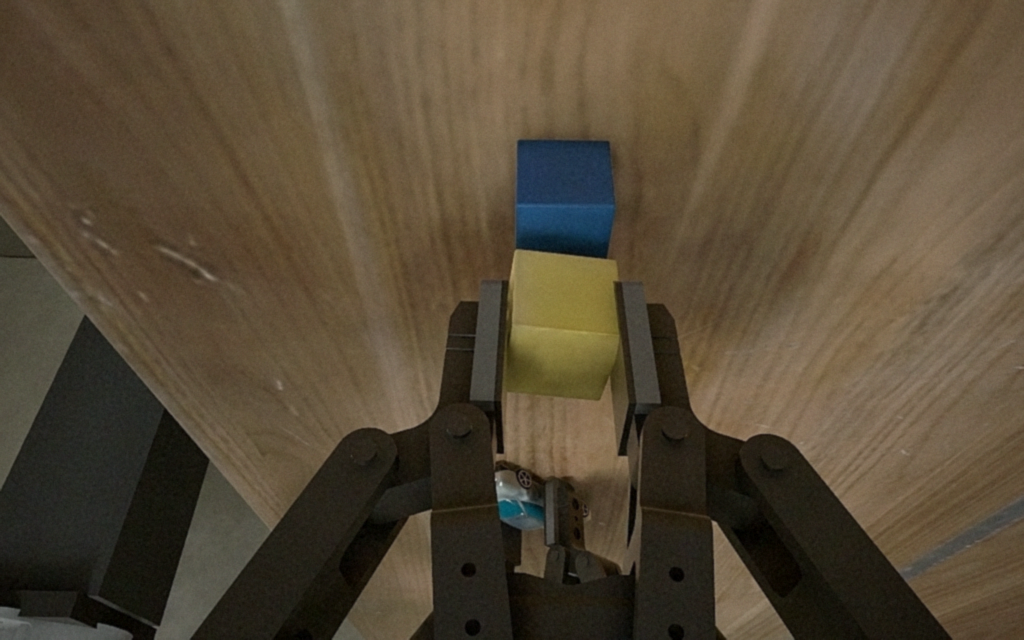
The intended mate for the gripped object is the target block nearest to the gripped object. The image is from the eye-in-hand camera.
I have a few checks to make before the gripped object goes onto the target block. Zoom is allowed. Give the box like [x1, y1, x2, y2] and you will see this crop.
[440, 120, 730, 410]
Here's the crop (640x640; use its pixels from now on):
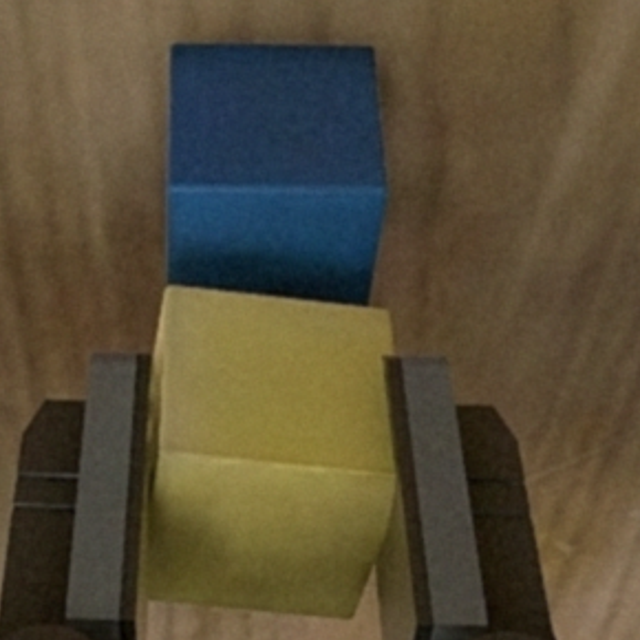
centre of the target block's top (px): (271, 264)
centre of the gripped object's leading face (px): (259, 372)
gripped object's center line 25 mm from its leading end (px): (262, 538)
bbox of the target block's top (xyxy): [164, 186, 390, 333]
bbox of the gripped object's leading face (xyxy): [139, 281, 391, 453]
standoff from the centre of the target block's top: 11.2 mm
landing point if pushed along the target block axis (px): (257, 301)
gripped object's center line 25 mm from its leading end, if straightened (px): (263, 552)
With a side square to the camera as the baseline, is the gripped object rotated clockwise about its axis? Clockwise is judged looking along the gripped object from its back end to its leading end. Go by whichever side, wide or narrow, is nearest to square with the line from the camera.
yes
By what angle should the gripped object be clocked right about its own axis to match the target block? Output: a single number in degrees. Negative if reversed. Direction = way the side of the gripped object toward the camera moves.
-7
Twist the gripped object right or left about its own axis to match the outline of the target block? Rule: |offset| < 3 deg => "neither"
left
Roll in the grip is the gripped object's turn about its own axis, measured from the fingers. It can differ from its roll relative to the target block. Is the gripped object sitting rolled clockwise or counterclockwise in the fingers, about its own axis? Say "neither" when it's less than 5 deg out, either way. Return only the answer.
clockwise
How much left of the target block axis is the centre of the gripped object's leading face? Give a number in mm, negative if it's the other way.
1.8
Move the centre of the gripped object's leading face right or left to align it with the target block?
right
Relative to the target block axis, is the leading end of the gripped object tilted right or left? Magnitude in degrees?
0 deg
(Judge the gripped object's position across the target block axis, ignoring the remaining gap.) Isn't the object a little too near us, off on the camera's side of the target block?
No
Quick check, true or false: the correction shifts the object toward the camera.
True
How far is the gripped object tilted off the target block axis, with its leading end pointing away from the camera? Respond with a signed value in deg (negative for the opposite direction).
6
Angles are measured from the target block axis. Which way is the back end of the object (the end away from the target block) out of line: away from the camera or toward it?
Toward it
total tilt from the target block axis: 6 deg
